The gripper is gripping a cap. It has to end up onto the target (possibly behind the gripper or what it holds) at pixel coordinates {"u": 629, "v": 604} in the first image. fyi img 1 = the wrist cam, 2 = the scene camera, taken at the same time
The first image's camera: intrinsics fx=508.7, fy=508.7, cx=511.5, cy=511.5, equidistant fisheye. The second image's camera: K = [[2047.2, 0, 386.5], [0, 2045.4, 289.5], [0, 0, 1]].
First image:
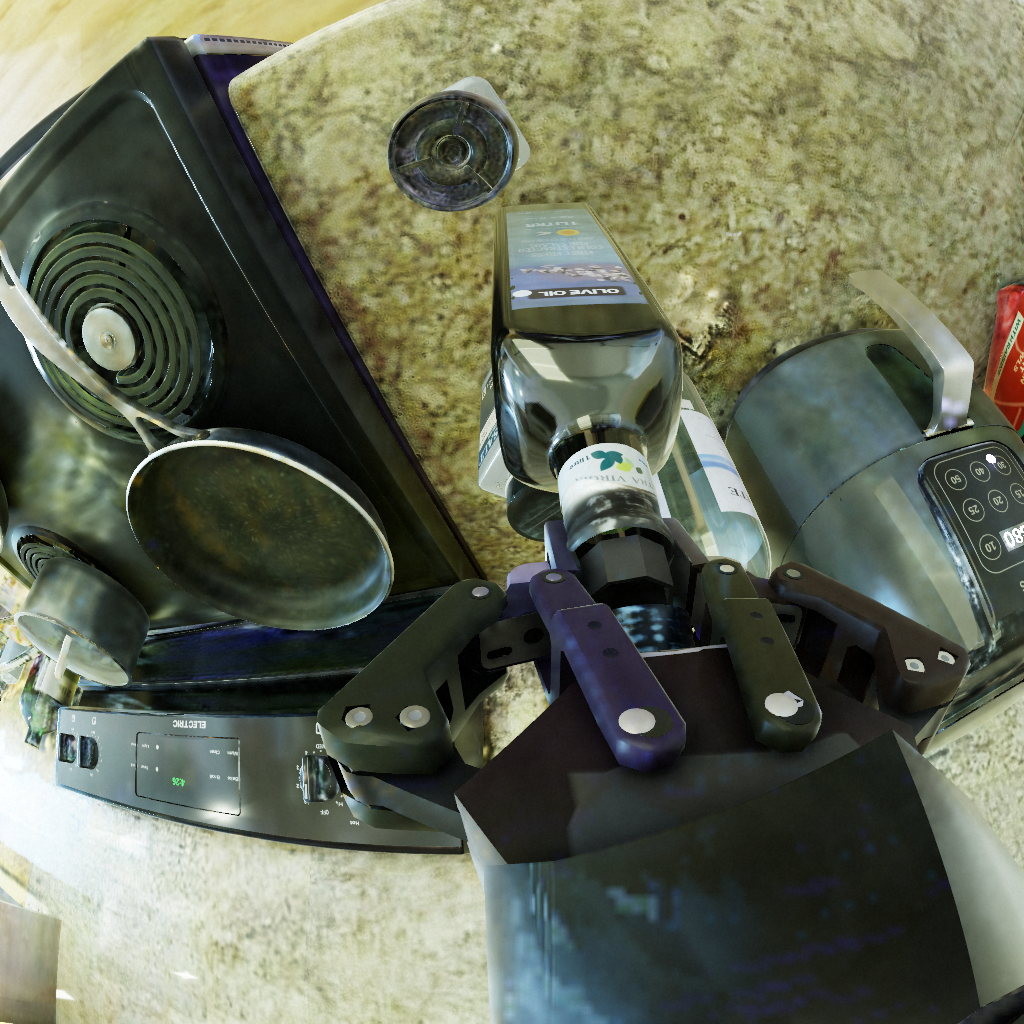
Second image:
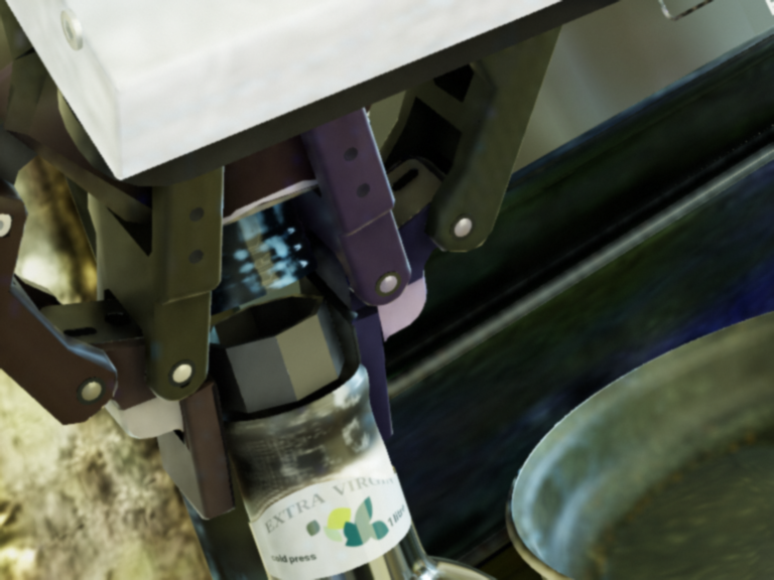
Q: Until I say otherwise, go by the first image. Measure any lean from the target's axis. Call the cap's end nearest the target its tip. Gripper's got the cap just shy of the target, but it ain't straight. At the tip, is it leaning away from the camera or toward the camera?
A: Toward
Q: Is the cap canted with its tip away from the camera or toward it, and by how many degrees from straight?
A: Tip toward the camera, 10°
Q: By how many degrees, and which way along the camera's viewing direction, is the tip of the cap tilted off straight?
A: 10° toward the camera
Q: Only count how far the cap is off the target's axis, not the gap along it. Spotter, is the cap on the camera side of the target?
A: No
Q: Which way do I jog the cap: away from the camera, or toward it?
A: toward
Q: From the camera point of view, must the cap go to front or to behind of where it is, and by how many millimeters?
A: To front, 3 mm
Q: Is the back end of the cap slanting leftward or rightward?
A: It slants leftward.
